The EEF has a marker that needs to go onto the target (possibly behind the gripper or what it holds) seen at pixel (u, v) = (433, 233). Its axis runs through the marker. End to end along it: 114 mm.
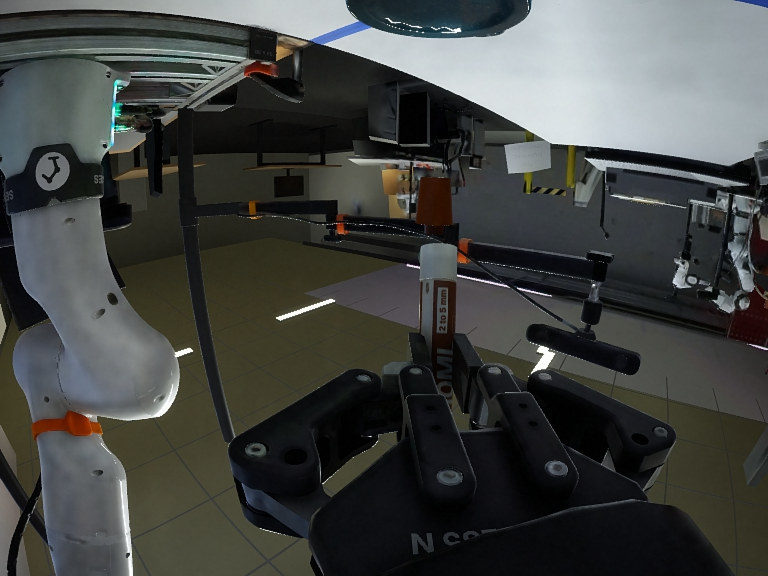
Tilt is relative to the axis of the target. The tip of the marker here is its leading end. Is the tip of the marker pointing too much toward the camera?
No

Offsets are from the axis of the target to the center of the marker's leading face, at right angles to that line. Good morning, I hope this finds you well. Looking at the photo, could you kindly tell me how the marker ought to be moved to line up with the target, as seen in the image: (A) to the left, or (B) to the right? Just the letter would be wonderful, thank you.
A
